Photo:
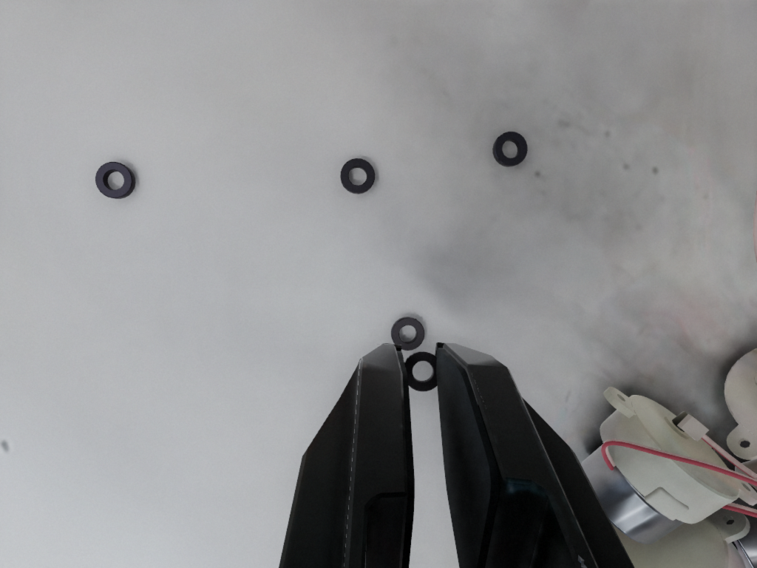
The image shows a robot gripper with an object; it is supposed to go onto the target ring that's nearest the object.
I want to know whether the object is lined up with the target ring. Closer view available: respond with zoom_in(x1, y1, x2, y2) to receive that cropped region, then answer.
zoom_in(370, 310, 480, 420)
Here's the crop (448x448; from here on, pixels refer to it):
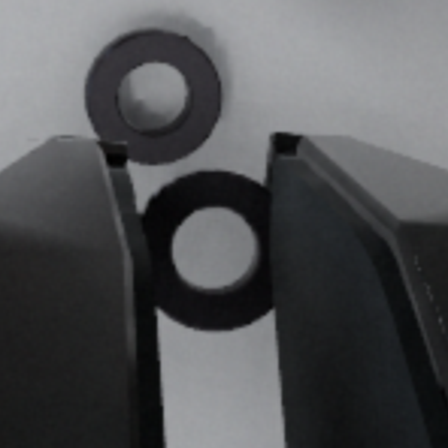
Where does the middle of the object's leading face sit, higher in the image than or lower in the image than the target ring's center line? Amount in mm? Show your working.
Leading end at (212, 246), target ring at (155, 98)
Gap along the axis ≈ 17.6 mm
Pushed straight on, it lands at (168, 178)
Its miss has a component of 80.2 px down in the image
Scale that way ≈ 14.23 px/mm
Offset = 80.2 / 14.23 = 5.6 mm
Final answer: 5.6 mm lower
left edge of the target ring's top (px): (86, 99)
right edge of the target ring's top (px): (223, 97)
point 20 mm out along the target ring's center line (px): (203, 162)
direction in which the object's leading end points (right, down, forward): [0.01, 0.05, 1.00]
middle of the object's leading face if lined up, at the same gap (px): (196, 153)
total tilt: 9°
